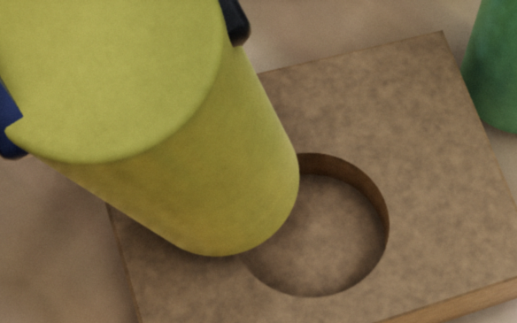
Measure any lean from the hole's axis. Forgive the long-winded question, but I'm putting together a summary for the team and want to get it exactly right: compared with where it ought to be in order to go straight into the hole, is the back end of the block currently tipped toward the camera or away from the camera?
Toward

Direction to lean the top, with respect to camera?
Away from the camera.

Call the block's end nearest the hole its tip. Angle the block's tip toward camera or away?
toward

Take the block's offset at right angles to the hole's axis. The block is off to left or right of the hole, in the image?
Left

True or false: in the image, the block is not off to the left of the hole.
False

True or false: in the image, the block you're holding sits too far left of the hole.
True

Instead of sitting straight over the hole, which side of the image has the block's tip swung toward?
Right

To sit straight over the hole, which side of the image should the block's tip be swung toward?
Left

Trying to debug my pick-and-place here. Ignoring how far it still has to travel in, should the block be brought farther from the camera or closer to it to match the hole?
Closer

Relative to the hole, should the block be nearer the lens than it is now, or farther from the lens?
Nearer
